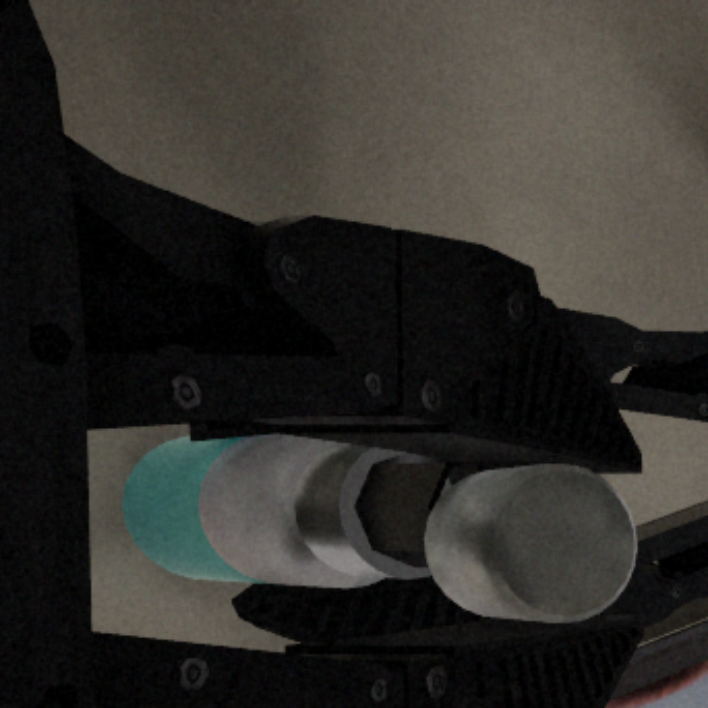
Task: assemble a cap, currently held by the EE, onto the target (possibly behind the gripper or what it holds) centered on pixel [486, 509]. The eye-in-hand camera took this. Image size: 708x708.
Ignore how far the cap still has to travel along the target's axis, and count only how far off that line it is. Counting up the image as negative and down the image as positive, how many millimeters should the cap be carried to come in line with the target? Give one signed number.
-7.1 mm
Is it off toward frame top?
No
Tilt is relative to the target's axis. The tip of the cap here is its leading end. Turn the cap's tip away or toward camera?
toward
